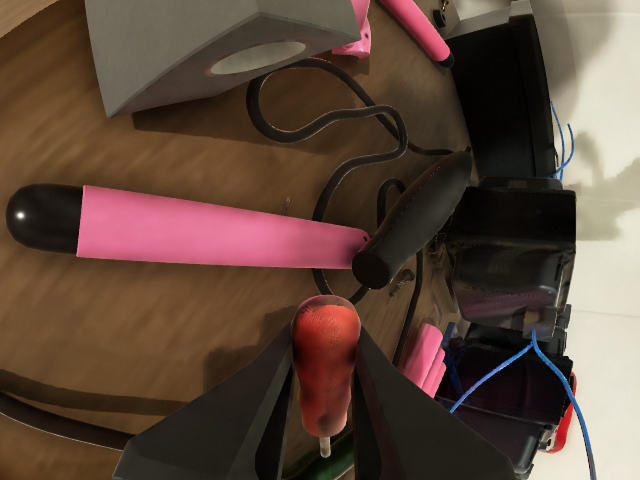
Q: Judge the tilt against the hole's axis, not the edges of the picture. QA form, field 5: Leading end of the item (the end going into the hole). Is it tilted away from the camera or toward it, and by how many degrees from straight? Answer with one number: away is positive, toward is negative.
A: -4°
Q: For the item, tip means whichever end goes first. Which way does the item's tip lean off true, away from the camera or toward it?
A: Toward
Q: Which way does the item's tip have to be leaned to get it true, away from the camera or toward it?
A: Away
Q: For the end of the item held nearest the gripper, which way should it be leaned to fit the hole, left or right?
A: right
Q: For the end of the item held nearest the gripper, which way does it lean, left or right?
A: left
